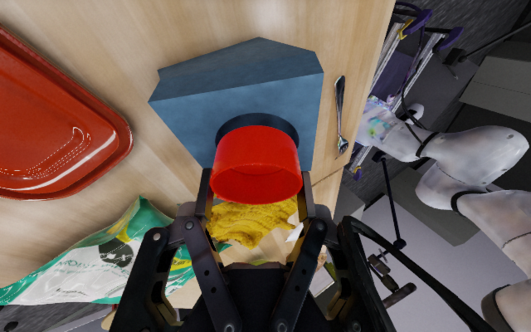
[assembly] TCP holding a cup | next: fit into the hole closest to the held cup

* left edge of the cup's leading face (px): [218, 153]
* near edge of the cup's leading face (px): [256, 124]
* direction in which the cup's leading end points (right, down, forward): [-0.02, -0.84, 0.55]
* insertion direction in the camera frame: [-0.04, -0.83, 0.56]
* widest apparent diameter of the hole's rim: 84 px
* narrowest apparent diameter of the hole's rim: 56 px
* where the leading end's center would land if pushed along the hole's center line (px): [257, 149]
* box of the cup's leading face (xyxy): [217, 124, 295, 172]
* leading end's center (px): [257, 153]
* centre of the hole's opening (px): [257, 146]
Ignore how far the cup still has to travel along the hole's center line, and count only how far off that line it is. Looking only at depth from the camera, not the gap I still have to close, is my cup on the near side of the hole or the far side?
It's on the far side.
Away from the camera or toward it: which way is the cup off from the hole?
away
